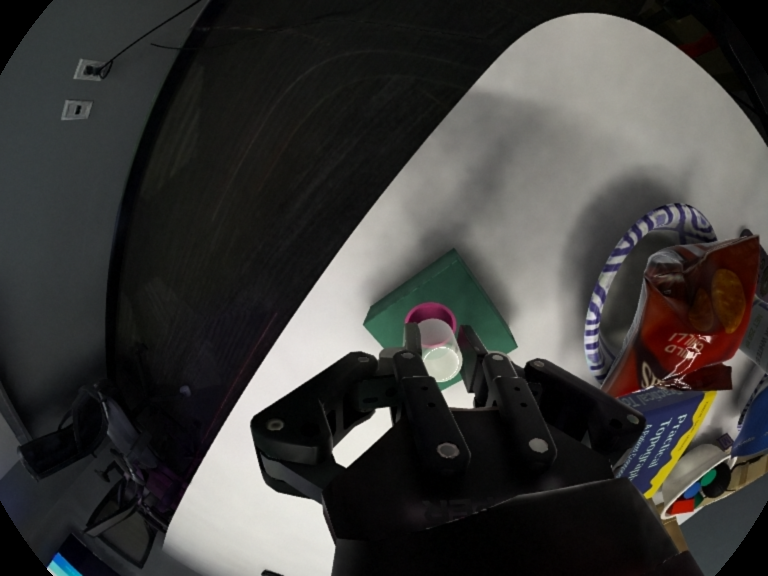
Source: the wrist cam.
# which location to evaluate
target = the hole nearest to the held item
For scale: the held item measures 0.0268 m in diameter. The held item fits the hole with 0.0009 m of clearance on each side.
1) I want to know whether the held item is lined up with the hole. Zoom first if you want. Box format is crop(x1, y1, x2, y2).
crop(390, 290, 510, 410)
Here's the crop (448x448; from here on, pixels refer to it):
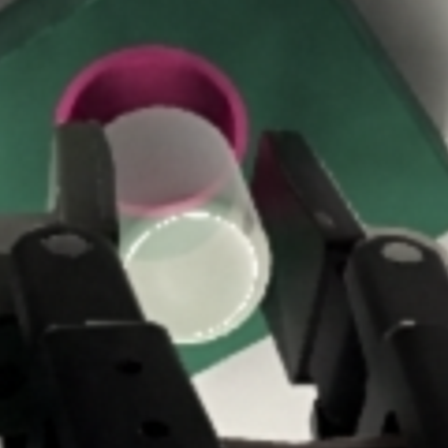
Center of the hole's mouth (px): (151, 135)
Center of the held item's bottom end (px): (156, 185)
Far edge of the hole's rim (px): (151, 207)
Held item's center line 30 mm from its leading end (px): (185, 258)
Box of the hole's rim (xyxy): [66, 57, 235, 207]
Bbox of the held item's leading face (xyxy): [75, 106, 237, 260]
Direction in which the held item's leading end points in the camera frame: [0.02, -0.18, 0.98]
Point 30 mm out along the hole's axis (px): (150, 232)
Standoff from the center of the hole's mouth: 10 mm
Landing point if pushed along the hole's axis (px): (156, 156)
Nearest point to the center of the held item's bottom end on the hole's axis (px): (150, 163)
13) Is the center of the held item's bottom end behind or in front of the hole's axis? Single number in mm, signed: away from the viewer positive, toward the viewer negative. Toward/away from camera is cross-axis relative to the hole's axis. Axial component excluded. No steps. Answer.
4
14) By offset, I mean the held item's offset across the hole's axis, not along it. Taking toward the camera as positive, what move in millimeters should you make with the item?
4 mm
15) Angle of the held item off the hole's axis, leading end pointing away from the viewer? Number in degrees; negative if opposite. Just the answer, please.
10.8
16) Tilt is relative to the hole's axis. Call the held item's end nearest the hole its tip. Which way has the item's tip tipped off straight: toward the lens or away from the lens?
Away from the lens, by 10.8°.
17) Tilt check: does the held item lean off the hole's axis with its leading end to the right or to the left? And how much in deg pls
Left, 7.7°
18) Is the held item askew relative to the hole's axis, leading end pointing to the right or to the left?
Left
